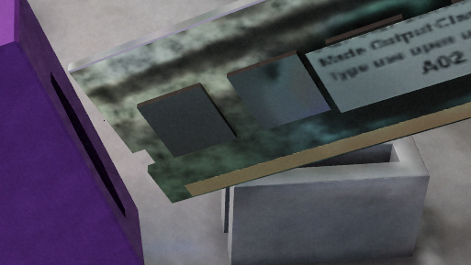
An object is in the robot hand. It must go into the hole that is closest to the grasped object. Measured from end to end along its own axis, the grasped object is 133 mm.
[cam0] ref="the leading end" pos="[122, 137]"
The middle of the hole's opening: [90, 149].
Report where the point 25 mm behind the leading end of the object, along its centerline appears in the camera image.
[280, 85]

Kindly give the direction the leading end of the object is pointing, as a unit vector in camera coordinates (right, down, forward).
[-0.82, 0.34, 0.46]

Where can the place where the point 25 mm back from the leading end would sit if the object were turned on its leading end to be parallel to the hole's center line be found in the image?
[287, 87]

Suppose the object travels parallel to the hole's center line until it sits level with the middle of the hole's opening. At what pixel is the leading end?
[78, 150]

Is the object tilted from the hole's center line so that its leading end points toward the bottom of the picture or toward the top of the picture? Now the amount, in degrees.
1.3° down

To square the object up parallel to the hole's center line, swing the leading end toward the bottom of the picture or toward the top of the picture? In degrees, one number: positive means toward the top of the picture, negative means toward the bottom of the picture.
1.3

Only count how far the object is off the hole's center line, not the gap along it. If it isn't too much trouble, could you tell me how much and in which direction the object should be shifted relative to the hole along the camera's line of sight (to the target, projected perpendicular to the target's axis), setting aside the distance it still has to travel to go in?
7.7 mm away from the camera

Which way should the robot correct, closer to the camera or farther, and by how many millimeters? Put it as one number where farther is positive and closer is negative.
+7.7 mm

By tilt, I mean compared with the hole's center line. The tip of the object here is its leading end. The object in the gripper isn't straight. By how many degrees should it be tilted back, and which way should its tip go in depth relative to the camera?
13.0°, tip toward the camera
